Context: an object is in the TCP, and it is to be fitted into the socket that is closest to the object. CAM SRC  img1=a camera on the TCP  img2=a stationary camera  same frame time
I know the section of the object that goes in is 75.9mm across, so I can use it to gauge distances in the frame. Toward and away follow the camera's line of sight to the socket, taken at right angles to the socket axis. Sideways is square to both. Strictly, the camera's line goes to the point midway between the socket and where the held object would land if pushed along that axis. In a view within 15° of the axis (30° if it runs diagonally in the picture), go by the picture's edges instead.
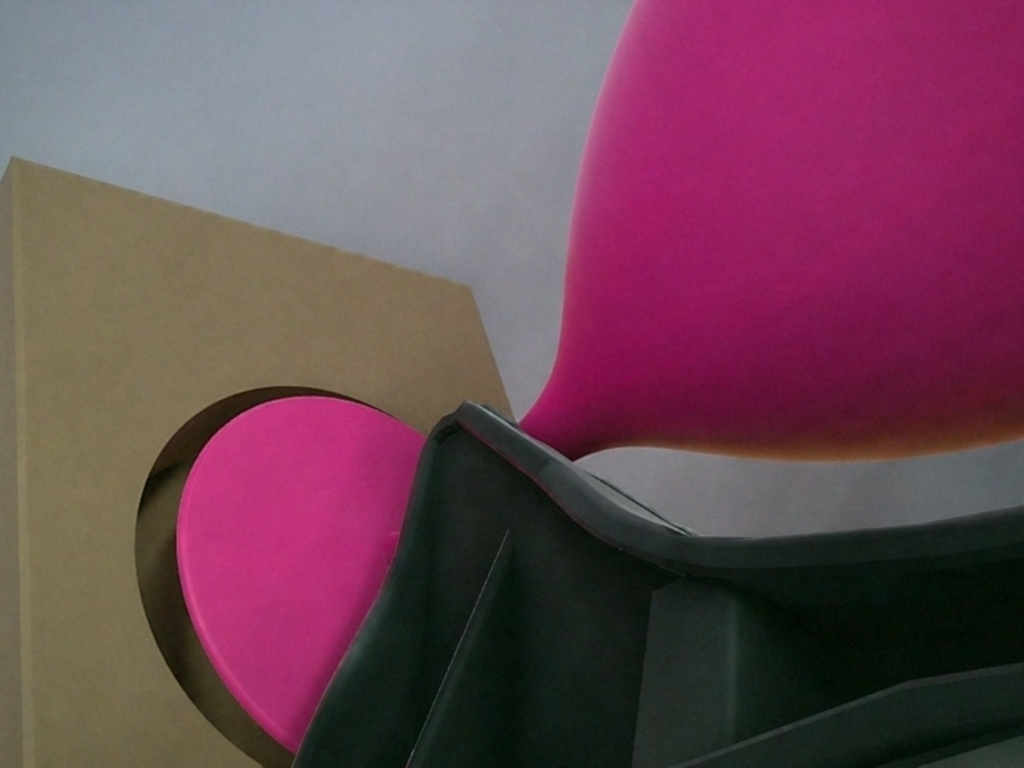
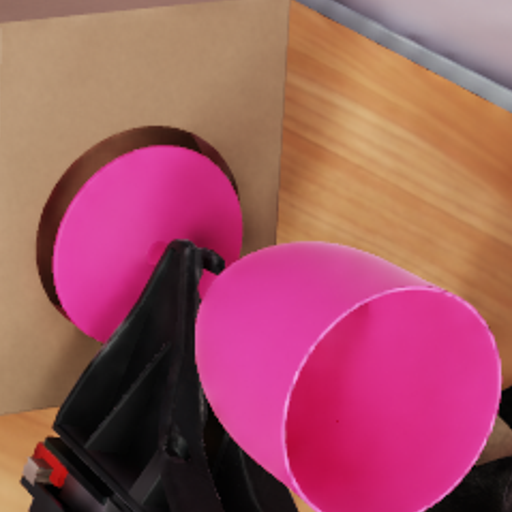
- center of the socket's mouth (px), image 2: (139, 232)
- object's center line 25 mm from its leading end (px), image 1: (463, 507)
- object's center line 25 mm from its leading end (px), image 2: (181, 268)
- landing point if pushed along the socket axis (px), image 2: (141, 242)
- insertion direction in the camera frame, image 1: [-0.61, 0.55, 0.57]
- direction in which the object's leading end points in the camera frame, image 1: [-0.64, 0.57, 0.52]
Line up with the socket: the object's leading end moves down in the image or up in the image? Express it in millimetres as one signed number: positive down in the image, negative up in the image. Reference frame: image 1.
-4
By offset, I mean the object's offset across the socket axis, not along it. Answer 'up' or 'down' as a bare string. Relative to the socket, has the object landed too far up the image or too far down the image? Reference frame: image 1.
down
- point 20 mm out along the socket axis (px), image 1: (416, 517)
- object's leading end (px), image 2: (147, 246)
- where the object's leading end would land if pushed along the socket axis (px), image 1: (364, 588)
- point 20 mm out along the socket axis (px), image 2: (164, 252)
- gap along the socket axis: 4 mm
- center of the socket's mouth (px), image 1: (355, 569)
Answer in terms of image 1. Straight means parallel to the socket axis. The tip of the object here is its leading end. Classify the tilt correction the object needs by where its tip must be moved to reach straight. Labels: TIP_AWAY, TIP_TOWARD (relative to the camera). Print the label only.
TIP_AWAY
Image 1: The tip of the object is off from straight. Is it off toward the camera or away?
toward
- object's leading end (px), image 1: (377, 577)
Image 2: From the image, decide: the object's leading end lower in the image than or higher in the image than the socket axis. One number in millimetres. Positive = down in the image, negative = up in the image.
2
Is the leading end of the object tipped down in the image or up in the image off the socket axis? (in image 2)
down
